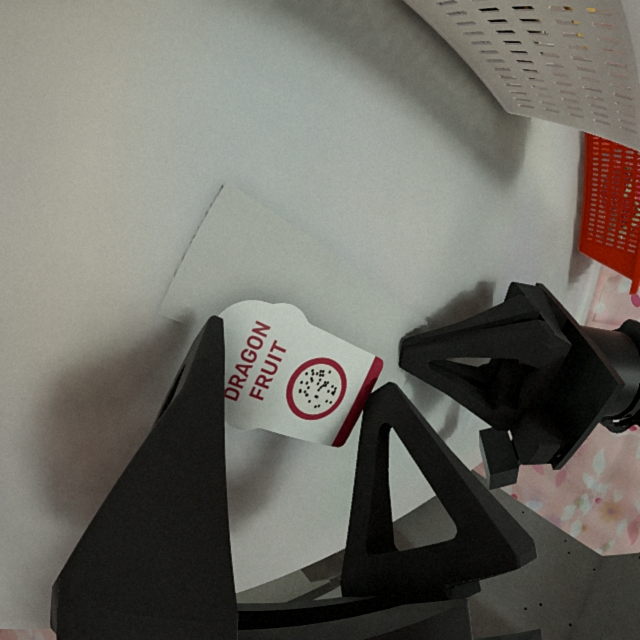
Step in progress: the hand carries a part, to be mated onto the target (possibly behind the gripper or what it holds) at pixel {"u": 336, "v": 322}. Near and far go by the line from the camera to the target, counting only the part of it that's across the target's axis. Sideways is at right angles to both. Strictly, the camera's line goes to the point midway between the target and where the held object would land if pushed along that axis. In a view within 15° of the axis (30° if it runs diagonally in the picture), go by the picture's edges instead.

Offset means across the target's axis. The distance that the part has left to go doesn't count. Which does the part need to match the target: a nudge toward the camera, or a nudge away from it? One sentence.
It needs a nudge away from the camera.

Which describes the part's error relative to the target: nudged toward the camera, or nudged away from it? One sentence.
It's nudged toward the camera.
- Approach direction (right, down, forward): [-0.56, -0.34, 0.75]

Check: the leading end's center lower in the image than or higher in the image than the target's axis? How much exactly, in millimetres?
Lower, 27.0 mm
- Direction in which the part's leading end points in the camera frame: [-0.42, -0.16, 0.89]
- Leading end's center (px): (292,379)

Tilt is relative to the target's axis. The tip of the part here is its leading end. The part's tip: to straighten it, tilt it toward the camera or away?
Toward, by 15.2°.
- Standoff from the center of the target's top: 20.0 mm
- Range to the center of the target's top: 14.0 cm

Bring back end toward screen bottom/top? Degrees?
Toward screen bottom, 3.1°

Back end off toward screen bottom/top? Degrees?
Toward screen top, 3.1°
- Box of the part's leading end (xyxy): [179, 284, 385, 449]
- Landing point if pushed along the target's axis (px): (266,354)
